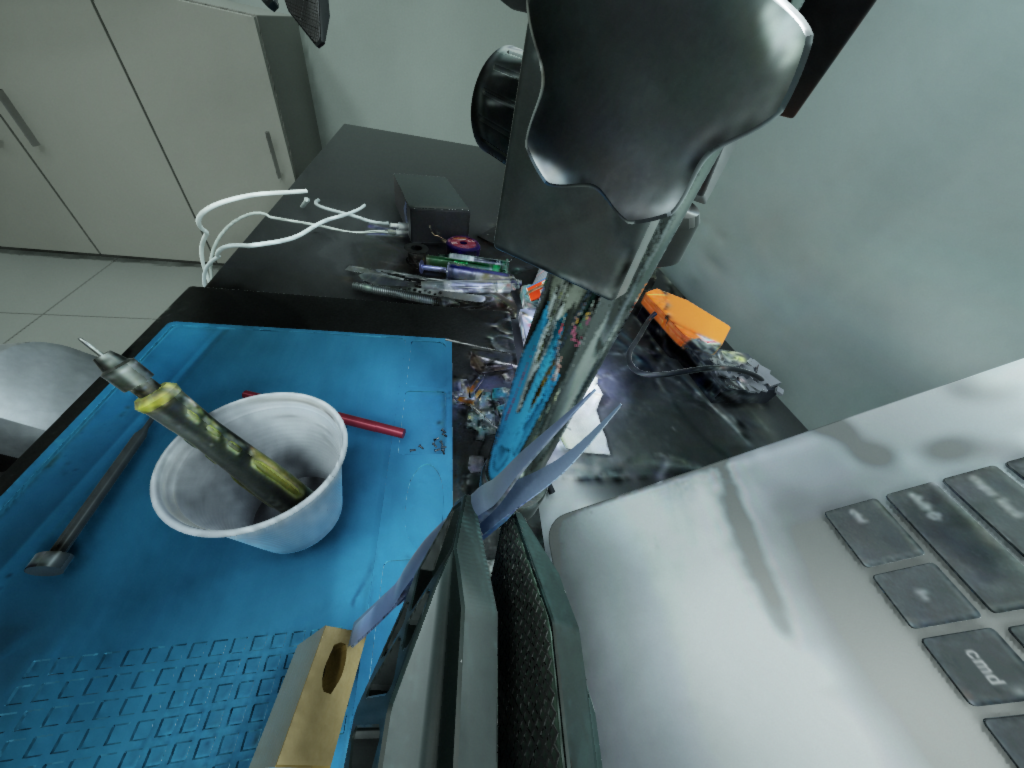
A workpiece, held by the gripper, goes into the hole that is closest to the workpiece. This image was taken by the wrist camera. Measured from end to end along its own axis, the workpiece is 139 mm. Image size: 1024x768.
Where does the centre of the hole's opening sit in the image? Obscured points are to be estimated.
(334, 666)

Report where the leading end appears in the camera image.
(352, 634)

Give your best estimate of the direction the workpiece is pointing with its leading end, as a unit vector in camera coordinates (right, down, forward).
[-0.59, 0.67, 0.45]

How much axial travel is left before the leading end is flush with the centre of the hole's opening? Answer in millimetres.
1.7 mm

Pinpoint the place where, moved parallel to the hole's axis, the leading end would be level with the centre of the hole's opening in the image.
(350, 635)

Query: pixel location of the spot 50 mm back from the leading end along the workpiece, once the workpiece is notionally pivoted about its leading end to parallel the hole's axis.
(412, 599)

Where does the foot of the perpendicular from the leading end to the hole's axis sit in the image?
(336, 666)

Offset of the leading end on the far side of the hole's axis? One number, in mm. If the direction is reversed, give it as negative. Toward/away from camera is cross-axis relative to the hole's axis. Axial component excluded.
7.3

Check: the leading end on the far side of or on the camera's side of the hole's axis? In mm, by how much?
Far side, 7.3 mm

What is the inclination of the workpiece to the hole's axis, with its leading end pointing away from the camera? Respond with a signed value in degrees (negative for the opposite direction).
-2

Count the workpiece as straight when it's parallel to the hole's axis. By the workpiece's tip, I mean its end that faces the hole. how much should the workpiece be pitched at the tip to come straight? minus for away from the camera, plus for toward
-2°

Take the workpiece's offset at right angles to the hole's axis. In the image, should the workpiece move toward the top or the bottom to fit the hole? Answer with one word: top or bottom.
bottom

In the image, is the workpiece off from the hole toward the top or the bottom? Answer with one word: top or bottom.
top

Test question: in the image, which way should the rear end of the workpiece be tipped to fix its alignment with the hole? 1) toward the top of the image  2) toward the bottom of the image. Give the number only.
2

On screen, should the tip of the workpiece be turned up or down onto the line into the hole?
up

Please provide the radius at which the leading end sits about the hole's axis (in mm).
10.0 mm
